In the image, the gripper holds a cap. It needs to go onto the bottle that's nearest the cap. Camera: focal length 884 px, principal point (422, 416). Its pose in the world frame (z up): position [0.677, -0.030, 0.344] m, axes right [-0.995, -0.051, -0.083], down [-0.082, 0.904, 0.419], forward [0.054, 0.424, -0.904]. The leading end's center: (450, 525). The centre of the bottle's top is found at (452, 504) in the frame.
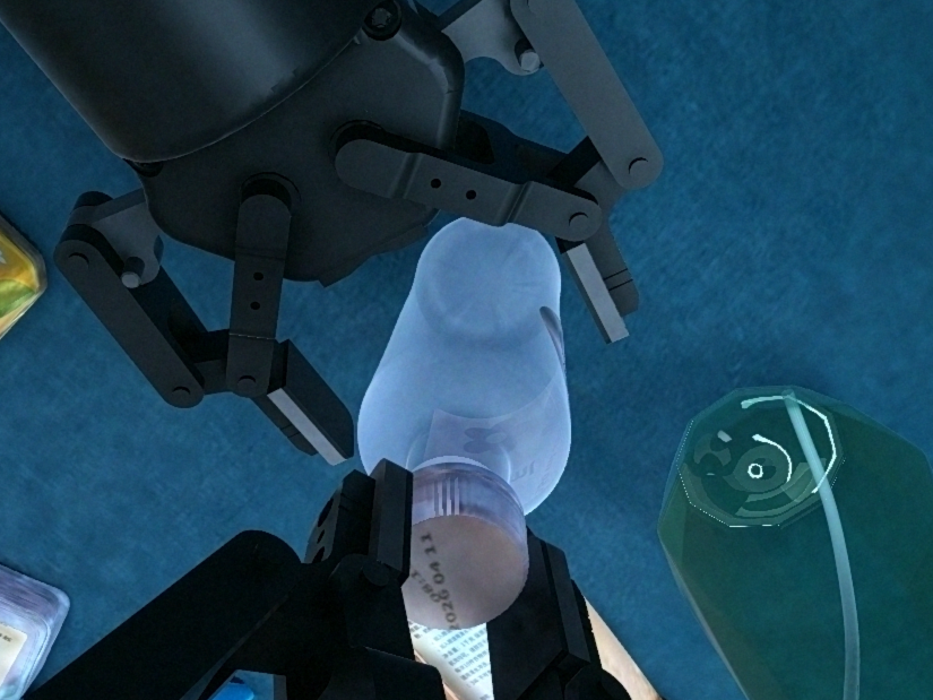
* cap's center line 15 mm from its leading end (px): (454, 566)
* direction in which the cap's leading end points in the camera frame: [-0.02, -0.46, 0.89]
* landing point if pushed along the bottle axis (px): (452, 512)

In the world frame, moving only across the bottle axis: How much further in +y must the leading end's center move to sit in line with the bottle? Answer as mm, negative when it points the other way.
-2.0

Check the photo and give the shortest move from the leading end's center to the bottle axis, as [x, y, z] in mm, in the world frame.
[0.0, -2.0, 0.0]

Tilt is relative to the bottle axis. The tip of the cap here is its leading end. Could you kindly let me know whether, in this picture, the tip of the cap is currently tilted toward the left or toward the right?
The tip is tilted toward the left.

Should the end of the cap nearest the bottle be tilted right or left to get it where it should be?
right

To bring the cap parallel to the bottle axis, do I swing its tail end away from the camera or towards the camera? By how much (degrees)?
towards, 2 degrees

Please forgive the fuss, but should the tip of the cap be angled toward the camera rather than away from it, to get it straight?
No

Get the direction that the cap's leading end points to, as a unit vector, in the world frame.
[0.10, -0.04, -0.99]

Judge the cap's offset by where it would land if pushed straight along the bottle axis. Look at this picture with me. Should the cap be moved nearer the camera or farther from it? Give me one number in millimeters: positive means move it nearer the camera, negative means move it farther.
+2.0 mm

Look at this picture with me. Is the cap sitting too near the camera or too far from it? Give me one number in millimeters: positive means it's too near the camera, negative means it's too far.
-2.0 mm

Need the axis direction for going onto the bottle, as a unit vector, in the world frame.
[0.00, 0.00, -1.00]
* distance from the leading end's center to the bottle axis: 2.0 mm
